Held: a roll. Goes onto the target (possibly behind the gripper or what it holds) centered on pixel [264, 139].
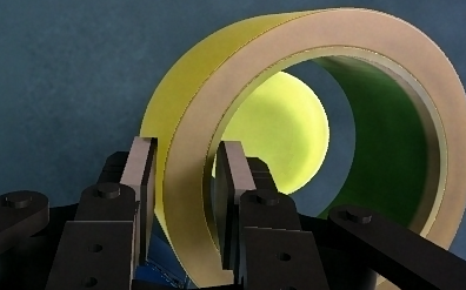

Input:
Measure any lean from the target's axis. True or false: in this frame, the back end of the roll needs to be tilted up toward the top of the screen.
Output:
True

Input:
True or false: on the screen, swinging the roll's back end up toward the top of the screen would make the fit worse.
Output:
False

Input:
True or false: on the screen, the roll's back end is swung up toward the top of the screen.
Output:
False

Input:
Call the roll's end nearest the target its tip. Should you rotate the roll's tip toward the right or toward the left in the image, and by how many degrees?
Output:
Toward the right, 19°

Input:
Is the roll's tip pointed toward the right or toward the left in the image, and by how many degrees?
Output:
Toward the left, 19°
